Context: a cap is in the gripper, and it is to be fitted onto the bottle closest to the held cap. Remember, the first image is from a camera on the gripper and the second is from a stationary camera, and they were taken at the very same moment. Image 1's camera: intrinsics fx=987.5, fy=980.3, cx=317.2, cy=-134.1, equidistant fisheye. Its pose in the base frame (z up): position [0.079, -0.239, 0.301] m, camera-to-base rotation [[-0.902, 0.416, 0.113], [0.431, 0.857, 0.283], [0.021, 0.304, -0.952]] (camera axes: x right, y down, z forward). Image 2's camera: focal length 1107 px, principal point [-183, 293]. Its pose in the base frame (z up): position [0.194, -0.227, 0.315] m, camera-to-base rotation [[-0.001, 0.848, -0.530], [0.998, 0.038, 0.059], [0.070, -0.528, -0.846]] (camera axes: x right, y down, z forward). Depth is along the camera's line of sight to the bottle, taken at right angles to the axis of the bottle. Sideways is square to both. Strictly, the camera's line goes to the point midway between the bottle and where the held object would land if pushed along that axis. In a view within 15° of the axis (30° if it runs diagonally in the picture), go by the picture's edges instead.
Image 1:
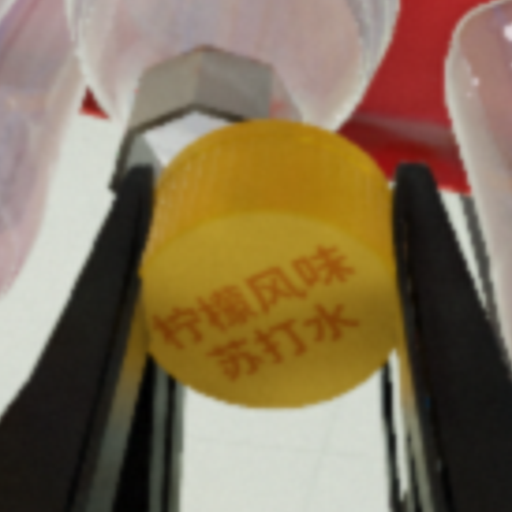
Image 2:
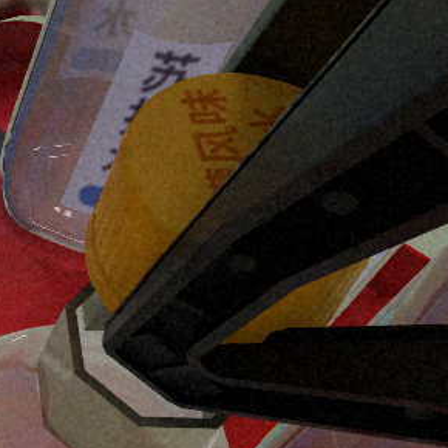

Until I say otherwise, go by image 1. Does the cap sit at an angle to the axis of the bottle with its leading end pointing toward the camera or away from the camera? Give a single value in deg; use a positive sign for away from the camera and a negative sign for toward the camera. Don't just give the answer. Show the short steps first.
If it were straight, the cap would be seen about 39° from end-on
It's seen about 35° from end-on
Its back end leans 39 - 35 = 4° toward the camera, so its leading end points away from the camera
Final answer: 4

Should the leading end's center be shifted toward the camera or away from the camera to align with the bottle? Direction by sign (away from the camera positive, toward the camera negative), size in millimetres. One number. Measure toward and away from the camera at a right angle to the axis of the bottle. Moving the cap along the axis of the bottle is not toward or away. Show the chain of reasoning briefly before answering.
Image 1: leading end at [273, 226], bottle at [205, 185]
Image 2: leading end at [209, 261], bottle at [162, 342]
Let g be the gap along the axis, d the offset away from image 1's camera, and s the offset to the right in image 1
s ≈ 9.1 mm
In image 1 it looks 4.1 mm out along the axis: 0.6 g + 0.8 d - 0.05 s = 4.1
In image 2 it looks -0.7 mm across the axis (right is positive): 1.0 d - 0.1 s = -0.7
Solving: g = 7.3 mm, d = 0.2 mm
Final answer: -0.2

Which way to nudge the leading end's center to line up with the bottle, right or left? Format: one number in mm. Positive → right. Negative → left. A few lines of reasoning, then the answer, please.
Leading end at [273, 226], bottle at [205, 185]
Gap along the axis ≈ 7.4 mm
Pushed straight on, it lands at [274, 192]
Its miss has a component of 69.8 px right
Scale that way ≈ 7.65 px/mm
Offset = 69.8 / 7.65 = 9.1 mm
Final answer: -9.1
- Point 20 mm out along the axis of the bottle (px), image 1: [192, 285]
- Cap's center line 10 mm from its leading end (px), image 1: [270, 273]
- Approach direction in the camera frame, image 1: [-0.02, -0.30, 0.95]
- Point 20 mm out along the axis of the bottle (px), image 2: [221, 254]
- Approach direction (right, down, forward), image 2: [-0.07, 0.53, 0.85]
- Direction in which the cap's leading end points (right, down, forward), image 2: [0.00, 0.55, 0.84]
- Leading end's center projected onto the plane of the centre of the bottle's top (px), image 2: [188, 292]

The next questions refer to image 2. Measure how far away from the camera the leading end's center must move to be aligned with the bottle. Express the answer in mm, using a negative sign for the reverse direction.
-9.1

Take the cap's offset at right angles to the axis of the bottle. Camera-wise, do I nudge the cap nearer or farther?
nearer
